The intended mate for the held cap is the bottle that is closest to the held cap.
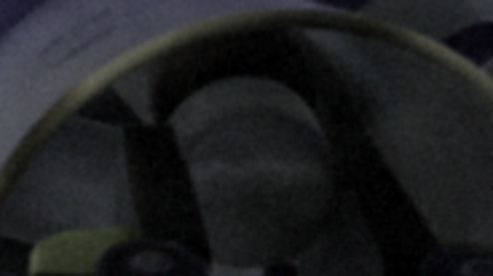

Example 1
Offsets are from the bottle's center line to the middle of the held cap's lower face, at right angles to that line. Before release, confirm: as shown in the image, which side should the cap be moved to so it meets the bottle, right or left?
Right

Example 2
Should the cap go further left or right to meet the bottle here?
right

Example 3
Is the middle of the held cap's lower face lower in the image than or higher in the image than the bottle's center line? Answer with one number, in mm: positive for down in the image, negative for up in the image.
4.7

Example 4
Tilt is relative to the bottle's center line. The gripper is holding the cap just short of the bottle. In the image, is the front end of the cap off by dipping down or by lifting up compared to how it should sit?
up

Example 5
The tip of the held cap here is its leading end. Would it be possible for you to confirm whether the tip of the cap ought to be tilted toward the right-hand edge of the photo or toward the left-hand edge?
It ought to be tilted toward the left-hand edge.
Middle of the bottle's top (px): (250, 106)
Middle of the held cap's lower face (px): (239, 152)
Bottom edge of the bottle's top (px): (247, 164)
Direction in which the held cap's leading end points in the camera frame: [-0.01, -0.47, 0.88]
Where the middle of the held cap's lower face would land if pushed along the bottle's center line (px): (225, 141)
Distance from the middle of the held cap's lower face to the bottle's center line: 5.7 mm
